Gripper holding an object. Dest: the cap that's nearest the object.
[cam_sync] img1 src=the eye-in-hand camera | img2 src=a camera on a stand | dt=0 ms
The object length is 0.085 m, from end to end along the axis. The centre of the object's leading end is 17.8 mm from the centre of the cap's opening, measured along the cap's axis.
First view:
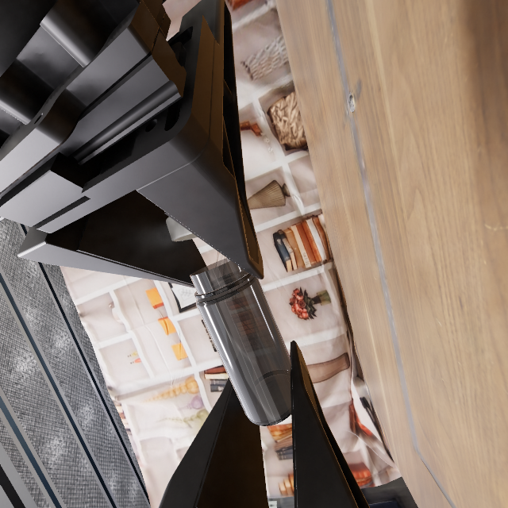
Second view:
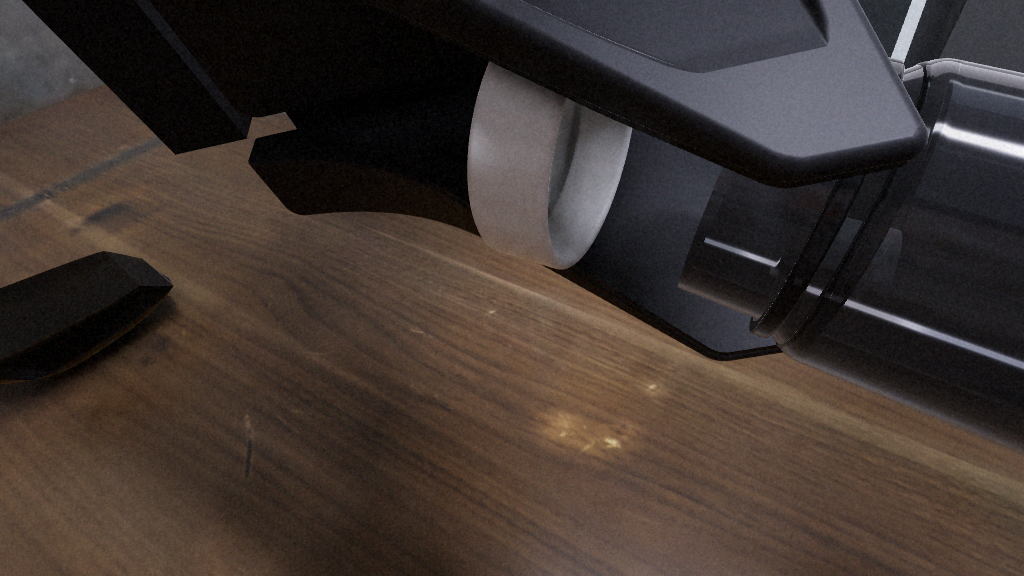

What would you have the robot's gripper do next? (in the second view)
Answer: Tilt the object's tail end 6° toward the top of the picture, pivoting on its leading end. Move the object 0.1 cm away from the viewer. Then guide it straight in.
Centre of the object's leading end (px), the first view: (216, 264)
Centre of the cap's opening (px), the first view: (206, 232)
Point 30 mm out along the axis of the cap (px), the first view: (222, 285)
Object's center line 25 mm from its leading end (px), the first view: (234, 305)
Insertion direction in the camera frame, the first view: [-0.28, -0.96, -0.08]
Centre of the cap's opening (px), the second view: (597, 150)
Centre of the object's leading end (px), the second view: (725, 179)
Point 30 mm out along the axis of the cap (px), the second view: (831, 198)
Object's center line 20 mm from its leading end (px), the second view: (898, 233)
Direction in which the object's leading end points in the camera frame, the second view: [-0.86, -0.38, 0.33]
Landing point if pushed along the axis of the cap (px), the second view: (595, 152)
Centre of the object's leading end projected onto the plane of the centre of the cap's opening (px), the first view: (206, 232)
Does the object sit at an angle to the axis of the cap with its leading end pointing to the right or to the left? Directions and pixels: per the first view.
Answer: Left
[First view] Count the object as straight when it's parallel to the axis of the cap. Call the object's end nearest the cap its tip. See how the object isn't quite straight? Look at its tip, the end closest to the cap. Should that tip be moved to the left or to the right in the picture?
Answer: Right
